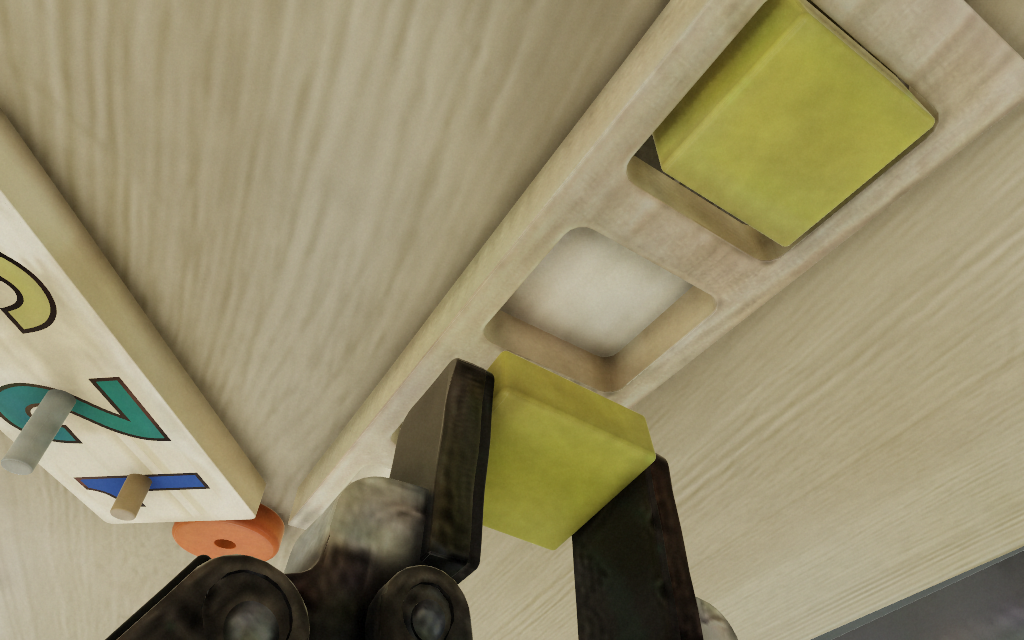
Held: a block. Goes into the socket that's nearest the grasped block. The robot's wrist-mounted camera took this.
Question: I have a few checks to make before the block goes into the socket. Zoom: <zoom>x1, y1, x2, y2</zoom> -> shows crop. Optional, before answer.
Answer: <zoom>330, 50, 920, 640</zoom>
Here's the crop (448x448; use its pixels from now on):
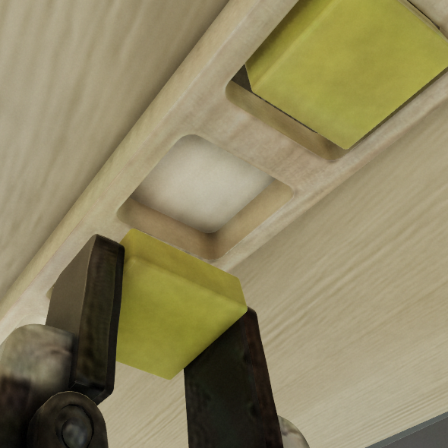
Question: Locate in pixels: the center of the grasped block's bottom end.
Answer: [151, 292]
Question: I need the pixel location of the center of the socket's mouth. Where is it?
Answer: [202, 205]
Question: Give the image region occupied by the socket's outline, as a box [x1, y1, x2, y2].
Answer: [110, 129, 300, 263]
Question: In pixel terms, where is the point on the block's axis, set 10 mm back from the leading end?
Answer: [153, 324]
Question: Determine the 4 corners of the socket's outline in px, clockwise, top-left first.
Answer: [187, 129], [300, 192], [214, 263], [110, 217]
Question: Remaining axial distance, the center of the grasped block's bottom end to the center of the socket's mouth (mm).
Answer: 30.5 mm
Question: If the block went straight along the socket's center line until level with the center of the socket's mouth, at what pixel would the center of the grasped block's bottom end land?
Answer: [151, 205]
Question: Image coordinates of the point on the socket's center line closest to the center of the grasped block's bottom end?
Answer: [211, 293]
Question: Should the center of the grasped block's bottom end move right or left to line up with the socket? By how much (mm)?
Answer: 14.8 mm right
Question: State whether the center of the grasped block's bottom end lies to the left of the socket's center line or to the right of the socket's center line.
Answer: left
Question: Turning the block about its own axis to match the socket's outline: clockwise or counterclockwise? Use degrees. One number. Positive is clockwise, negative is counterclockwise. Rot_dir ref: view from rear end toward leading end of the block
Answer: 0
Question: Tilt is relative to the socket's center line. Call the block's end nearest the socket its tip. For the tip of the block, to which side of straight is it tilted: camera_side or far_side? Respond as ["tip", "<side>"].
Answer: ["tip", "far_side"]
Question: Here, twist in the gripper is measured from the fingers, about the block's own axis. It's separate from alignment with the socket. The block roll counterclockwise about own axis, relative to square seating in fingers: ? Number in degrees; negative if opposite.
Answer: 0
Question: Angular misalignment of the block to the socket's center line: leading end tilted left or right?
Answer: left
